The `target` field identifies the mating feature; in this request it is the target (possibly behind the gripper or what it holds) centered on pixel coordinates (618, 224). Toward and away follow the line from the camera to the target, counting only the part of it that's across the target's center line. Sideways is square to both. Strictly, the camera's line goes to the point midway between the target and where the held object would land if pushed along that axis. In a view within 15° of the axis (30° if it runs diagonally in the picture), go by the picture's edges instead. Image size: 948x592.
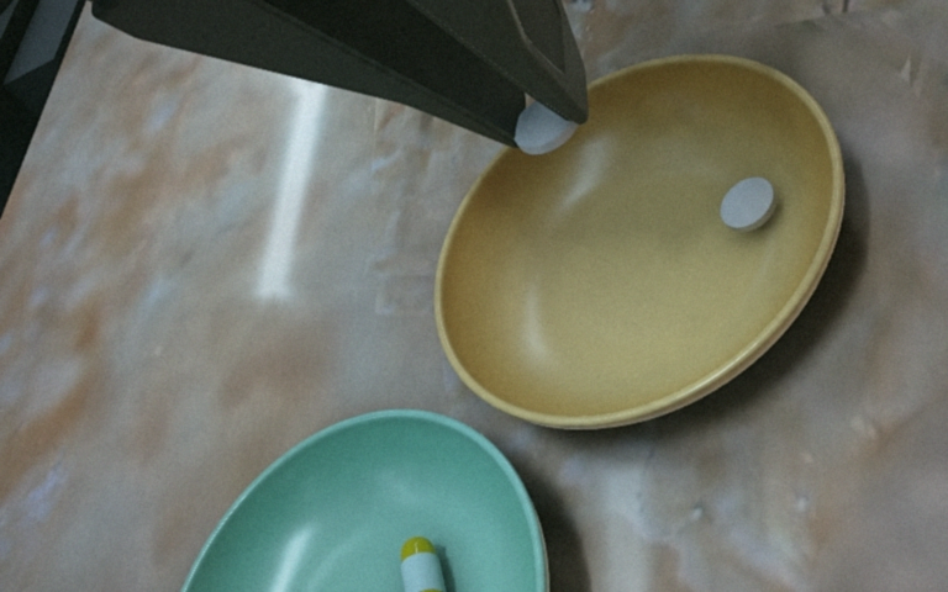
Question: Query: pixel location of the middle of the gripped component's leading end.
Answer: (552, 132)
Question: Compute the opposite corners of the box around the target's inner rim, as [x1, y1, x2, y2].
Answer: [441, 59, 831, 415]
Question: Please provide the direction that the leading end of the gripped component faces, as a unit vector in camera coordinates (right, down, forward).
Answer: [0.50, 0.55, 0.67]
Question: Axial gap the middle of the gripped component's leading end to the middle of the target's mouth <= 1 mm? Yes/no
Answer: No
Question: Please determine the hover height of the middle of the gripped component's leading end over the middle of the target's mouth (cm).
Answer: 4.37
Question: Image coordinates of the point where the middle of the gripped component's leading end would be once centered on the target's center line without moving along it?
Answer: (521, 98)
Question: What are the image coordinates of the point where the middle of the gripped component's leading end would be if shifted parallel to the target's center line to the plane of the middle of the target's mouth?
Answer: (649, 259)
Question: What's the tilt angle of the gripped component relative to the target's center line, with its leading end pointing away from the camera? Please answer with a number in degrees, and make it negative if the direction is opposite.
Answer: -1
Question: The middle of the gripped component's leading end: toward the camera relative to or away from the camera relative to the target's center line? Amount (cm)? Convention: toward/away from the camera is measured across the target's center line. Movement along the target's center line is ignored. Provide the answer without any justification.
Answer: 1.40 cm toward
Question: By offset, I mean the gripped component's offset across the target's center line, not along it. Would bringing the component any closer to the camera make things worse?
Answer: Yes
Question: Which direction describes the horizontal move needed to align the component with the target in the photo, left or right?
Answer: Left
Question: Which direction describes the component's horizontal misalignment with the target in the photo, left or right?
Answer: Right
